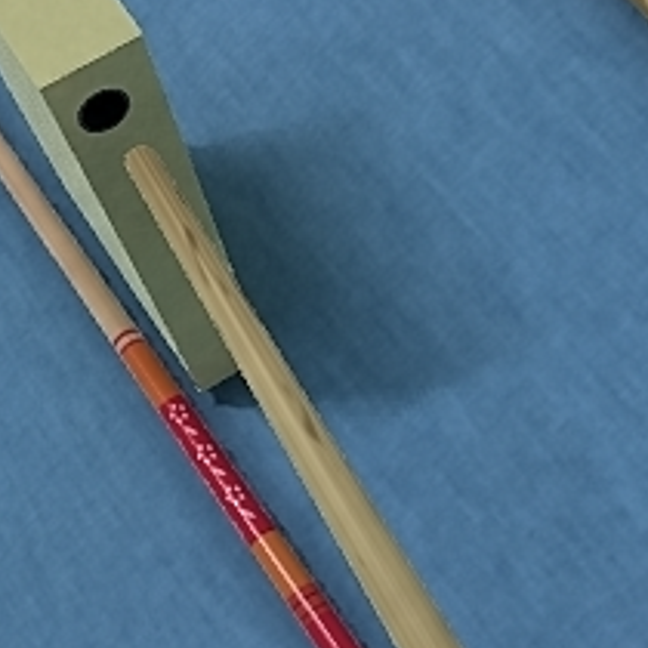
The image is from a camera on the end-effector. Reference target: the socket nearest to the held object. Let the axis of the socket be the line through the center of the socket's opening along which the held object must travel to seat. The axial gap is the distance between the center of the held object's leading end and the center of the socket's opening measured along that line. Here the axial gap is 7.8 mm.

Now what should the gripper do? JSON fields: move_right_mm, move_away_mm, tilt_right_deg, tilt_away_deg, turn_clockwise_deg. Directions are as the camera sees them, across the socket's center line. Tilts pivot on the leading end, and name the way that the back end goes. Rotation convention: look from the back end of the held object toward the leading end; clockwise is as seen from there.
{"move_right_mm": -0.4, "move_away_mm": -0.3, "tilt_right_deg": 3, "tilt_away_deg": 2, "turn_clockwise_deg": 0}

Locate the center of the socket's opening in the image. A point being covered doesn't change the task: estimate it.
(104, 111)

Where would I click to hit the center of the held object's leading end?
(138, 154)

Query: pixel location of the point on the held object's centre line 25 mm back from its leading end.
(229, 309)

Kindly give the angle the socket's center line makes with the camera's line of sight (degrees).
50

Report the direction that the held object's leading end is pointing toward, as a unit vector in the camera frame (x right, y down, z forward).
[-0.51, -0.79, 0.34]

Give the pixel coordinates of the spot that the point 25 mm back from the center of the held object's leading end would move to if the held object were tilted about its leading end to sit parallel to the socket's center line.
(242, 305)

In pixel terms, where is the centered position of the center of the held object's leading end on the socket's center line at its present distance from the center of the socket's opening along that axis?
(134, 154)

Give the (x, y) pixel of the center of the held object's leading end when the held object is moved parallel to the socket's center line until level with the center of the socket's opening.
(107, 110)
